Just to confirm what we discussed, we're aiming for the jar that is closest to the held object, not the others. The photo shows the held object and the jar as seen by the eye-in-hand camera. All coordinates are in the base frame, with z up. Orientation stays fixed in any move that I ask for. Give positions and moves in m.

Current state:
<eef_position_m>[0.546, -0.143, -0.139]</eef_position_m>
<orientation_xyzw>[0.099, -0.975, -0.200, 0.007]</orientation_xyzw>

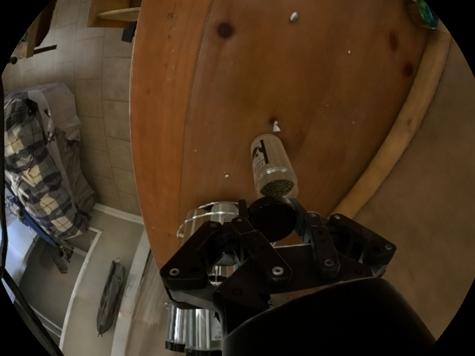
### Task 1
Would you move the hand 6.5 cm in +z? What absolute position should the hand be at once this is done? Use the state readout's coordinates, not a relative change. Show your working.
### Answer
Now at [0.546, -0.143, -0.139]
Move by [0.000, 0.000, 0.065]
x: 0.546 + 0.000 = 0.546
y: -0.143 + 0.000 = -0.143
z: -0.139 + 0.065 = -0.074
Final answer: [0.546, -0.143, -0.074]
